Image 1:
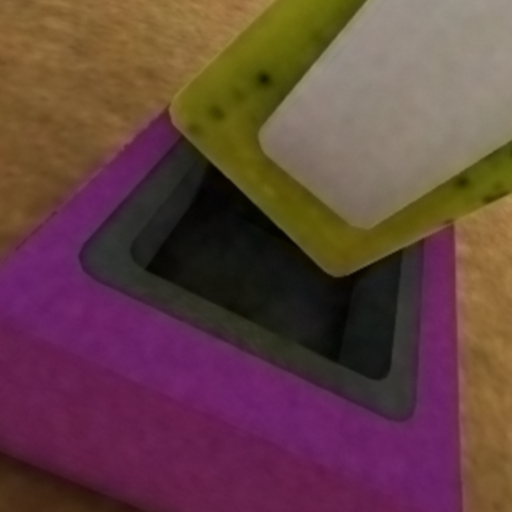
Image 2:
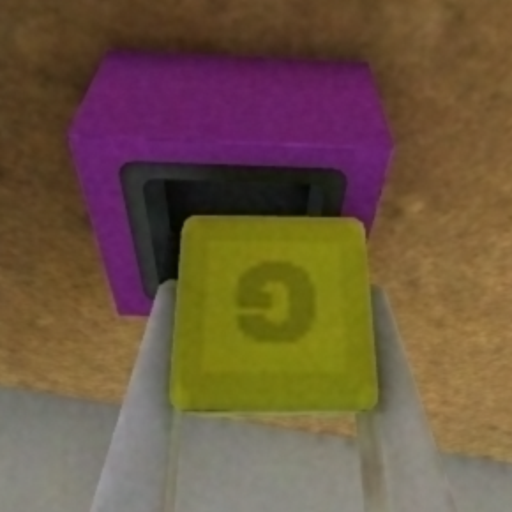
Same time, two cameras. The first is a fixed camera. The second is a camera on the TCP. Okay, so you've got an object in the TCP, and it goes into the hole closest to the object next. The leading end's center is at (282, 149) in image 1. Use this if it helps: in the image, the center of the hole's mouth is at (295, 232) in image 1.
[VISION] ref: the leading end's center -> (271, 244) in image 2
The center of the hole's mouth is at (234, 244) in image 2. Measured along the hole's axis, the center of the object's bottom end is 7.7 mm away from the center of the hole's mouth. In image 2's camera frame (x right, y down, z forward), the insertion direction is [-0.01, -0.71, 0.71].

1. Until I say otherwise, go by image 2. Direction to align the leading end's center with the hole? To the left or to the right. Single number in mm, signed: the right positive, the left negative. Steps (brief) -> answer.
Leading end at (271, 244), hole at (234, 244)
Gap along the axis ≈ 7.7 mm
Pushed straight in, it lands at (270, 221)
Its miss has a component of 36.1 px to the right
Scale that way ≈ 4.05 px/mm
Offset = 36.1 / 4.05 = 8.9 mm
Answer: -8.9
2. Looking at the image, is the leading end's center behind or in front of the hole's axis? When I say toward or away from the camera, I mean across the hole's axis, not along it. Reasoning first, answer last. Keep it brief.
Image 2: leading end at (271, 244), hole at (234, 244)
Image 1: leading end at (282, 149), hole at (295, 232)
Let g be the gap along the axis, d the offset away from image 2's camera, and s the offset to the right in image 2
s ≈ 8.9 mm
In image 2 it looks -0.4 mm out along the axis: 0.74 g + 0.68 d - 0.03 s = -0.4
In image 1 it looks -9.7 mm across the axis (right is positive): 0.99 d - 0.14 s = -9.7
Solving: g = 7.7 mm, d = -8.5 mm
Answer: In front
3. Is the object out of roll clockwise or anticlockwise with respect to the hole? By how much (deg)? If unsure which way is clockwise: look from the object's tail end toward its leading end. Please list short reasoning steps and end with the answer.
Across its leading end, its midline runs from (193, 243) to (348, 245)
Matched to the hole, that would run from (192, 242) to (348, 245)
So it's rolled about 1° anticlockwise
Answer: Anticlockwise, 1°
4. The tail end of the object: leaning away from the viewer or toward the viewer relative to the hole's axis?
Away
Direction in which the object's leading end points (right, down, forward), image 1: [-0.74, 0.44, 0.50]
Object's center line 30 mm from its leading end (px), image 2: (271, 380)
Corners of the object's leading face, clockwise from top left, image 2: (183, 210), (364, 213), (336, 269), (200, 267)
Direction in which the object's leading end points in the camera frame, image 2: [0.00, -0.92, 0.39]
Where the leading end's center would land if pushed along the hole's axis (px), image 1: (265, 181)
